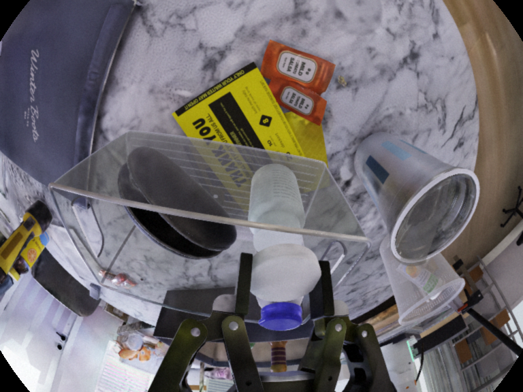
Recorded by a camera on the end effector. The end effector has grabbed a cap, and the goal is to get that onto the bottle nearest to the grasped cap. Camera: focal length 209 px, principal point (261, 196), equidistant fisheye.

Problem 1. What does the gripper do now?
Swing the cap's rear end 3 degrees left and 5 degrees to the far side, pivoting on its leading end. Move the cap 2.0 mm left and 13.6 mm to the far side. Then guide it straight on.
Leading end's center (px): (282, 269)
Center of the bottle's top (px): (277, 242)
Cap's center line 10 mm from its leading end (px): (284, 281)
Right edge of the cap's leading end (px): (317, 264)
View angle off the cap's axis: 50 degrees
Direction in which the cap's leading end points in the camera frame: [-0.04, -0.48, 0.88]
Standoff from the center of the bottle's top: 37.1 mm
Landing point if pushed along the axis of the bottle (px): (279, 230)
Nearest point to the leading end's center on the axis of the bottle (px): (280, 280)
